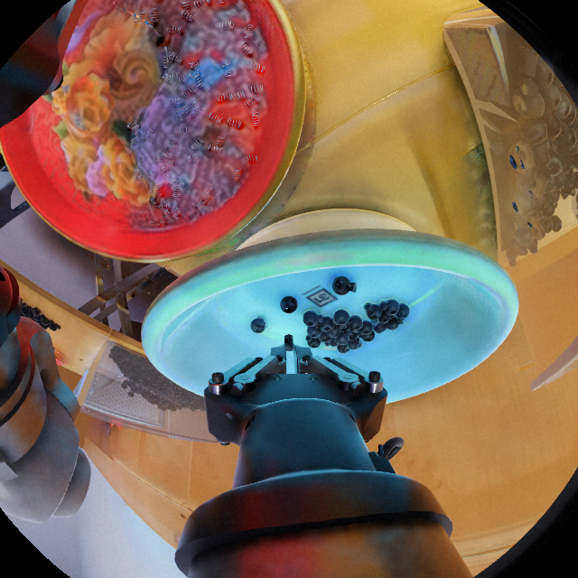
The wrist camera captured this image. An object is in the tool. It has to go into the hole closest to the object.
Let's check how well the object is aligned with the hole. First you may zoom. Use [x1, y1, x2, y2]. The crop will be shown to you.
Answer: [240, 280, 340, 380]
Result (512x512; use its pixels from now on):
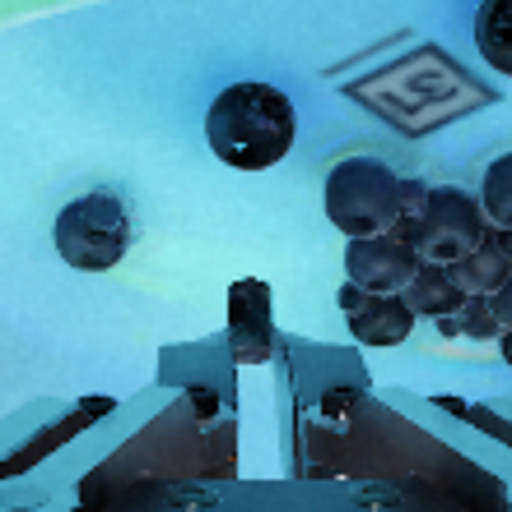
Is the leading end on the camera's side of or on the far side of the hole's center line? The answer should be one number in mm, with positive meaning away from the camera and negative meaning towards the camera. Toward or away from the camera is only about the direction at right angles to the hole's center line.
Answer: 1.7
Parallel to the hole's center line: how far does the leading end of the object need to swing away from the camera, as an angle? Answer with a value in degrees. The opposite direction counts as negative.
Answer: 1
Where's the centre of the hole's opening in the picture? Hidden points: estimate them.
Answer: (250, 155)
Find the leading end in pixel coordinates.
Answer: (249, 278)
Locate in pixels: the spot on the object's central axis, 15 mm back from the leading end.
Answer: (250, 353)
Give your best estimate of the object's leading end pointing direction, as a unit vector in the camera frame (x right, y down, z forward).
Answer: [-0.02, -0.80, 0.60]
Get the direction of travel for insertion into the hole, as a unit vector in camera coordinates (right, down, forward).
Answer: [0.00, -0.79, 0.61]
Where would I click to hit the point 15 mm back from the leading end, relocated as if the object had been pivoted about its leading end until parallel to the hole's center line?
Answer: (249, 352)
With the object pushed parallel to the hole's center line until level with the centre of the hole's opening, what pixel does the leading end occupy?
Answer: (249, 160)
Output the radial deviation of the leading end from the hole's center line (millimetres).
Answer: 1.7 mm
